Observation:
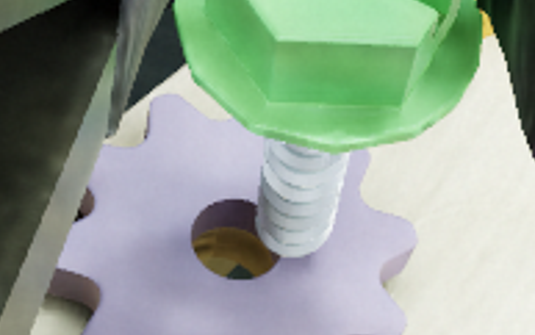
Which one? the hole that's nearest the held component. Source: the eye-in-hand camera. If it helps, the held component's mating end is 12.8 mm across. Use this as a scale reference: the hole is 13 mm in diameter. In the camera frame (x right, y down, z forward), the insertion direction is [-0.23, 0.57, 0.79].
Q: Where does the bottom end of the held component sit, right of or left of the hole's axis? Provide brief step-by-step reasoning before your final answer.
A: Leading end at (293, 224), hole at (237, 238)
Gap along the axis ≈ 2.9 mm
Pushed straight in, it lands at (289, 234)
Its miss has a component of 48.4 px right
Scale that way ≈ 6.93 px/mm
Offset = 48.4 / 6.93 = 7.0 mm
Final answer: Right

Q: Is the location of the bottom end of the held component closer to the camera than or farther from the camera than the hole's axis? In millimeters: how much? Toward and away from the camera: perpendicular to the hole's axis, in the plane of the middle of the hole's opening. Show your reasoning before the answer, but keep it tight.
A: Leading end at (293, 224), hole at (237, 238)
Gap along the axis ≈ 2.9 mm
Pushed straight in, it lands at (289, 234)
Its miss has a component of 18.9 px farther from the camera
Scale that way ≈ 5.94 px/mm
Offset = 18.9 / 5.94 = 3.2 mm
Final answer: Farther, 3.2 mm

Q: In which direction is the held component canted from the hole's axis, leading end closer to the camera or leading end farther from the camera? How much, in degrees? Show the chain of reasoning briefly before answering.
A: If it were straight, the held component would be seen about 32° from end-on
It's seen about 28° from end-on
Its tail end leans 32 - 28 = 4° closer to the camera, so its leading end points farther from the camera
Final answer: Farther, 4°

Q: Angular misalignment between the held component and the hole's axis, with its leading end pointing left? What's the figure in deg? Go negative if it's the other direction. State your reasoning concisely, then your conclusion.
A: Leading end at (293, 224)
30 mm back along its center line: (314, 111)
If it were straight, that would be at (338, 101)
The difference has a component of 20.2 px left
At about 8.15 px/mm, that's 20.2 / 8.15 = 2.5 mm
Its tail end leans asin(2.5 / 30) = 5° that way, so its leading end points right
Final answer: -5
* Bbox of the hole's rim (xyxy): [191, 198, 283, 279]
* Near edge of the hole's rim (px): (224, 277)
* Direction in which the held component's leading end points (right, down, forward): [-0.13, 0.53, 0.84]
